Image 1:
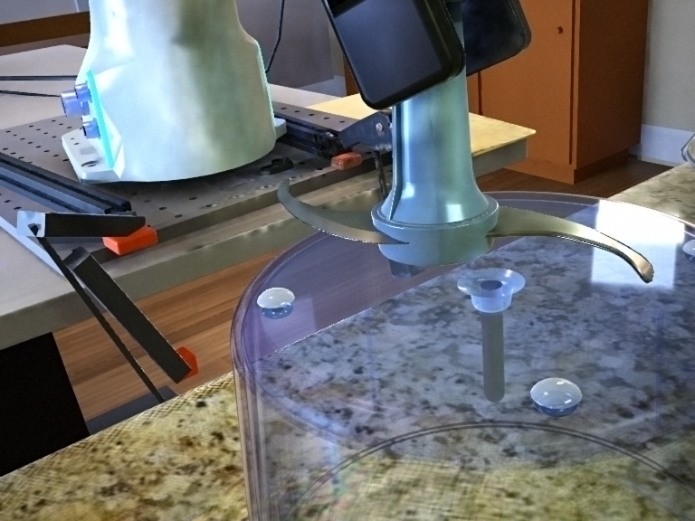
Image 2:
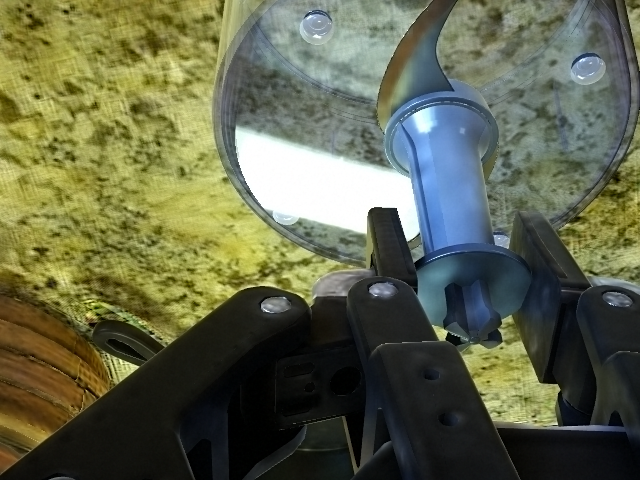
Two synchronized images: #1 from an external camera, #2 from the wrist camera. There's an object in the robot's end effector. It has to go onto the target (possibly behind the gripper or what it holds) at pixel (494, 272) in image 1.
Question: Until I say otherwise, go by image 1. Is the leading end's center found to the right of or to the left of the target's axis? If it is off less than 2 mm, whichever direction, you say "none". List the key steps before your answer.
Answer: Leading end at (436, 245), target at (494, 272)
Gap along the axis ≈ 3.0 mm
Pushed straight on, it lands at (436, 257)
Its miss has a component of 56.7 px left
Scale that way ≈ 4.46 px/mm
Offset = 56.7 / 4.46 = 12.7 mm
Answer: left
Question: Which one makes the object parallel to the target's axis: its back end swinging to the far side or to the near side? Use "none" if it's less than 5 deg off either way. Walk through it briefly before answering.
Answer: If it were straight, the object would be seen about 66° from end-on
It's seen about 69° from end-on
Its back end leans 69 - 66 = 3° to the far side, so its leading end points to the near side
Answer: none
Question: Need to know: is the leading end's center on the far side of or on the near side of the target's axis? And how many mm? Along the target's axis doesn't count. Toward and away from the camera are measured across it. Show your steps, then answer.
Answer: Image 1: leading end at (436, 245), target at (494, 272)
Image 2: leading end at (436, 118), target at (419, 154)
Let g be the gap along the axis, d the offset away from image 1's camera, and s the offset to the right in image 1
s ≈ -12.7 mm
In image 1 it looks 6.5 mm out along the axis: 0.9 g + 0.43 d + 0.02 s = 6.5
In image 2 it looks 5.0 mm across the axis (right is positive): 0.95 d + 0.3 s = 5.0
Solving: g = 3.1 mm, d = 9.3 mm
Answer: far side, 9.3 mm
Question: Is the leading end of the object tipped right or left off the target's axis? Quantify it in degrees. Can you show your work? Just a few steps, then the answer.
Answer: Leading end at (436, 245)
30 mm back along its center line: (430, 117)
If it were straight, that would be at (429, 118)
The difference has a component of 1.0 px right
At about 4.63 px/mm, that's 1.0 / 4.63 = 0.2 mm
Its back end leans asin(0.2 / 30) = 0° that way
Answer: 0 deg
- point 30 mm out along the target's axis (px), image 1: (491, 140)
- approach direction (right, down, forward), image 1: [0.09, 0.91, 0.41]
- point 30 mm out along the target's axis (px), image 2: (424, 235)
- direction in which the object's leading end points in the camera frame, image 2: [0.00, -0.75, 0.66]
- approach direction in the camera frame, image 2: [0.05, -0.76, 0.65]
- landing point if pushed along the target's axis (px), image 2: (436, 111)
